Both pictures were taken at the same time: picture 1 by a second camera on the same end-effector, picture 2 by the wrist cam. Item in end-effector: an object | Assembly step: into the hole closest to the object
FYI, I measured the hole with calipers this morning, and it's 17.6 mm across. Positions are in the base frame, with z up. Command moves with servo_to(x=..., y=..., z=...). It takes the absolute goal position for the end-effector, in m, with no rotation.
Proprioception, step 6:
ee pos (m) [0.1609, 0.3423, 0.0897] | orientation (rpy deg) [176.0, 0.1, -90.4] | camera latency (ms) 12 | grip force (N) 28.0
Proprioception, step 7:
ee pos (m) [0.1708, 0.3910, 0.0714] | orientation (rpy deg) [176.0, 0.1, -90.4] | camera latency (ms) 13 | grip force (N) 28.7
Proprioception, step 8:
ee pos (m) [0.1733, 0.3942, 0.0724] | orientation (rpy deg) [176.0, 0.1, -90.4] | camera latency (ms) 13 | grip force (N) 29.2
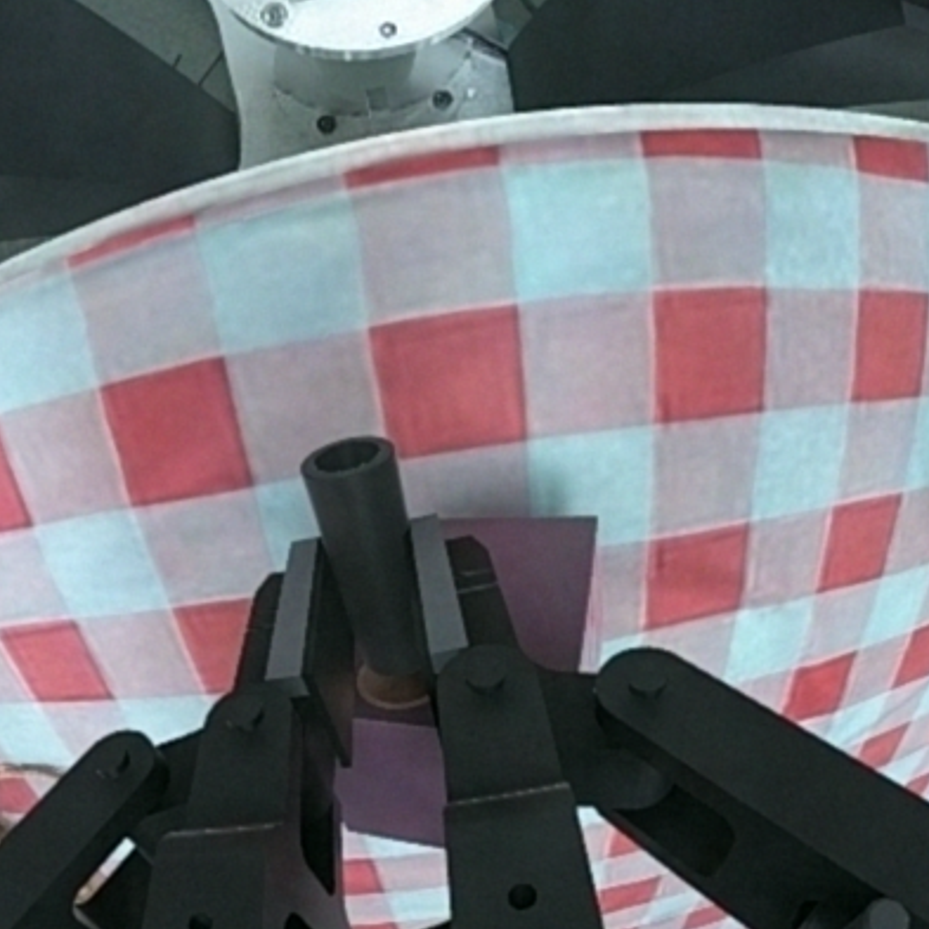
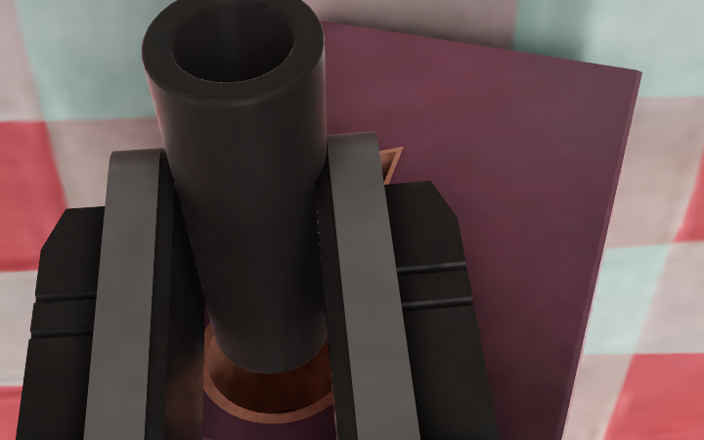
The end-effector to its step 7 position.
servo_to(x=0.1708, y=0.3910, z=0.0714)
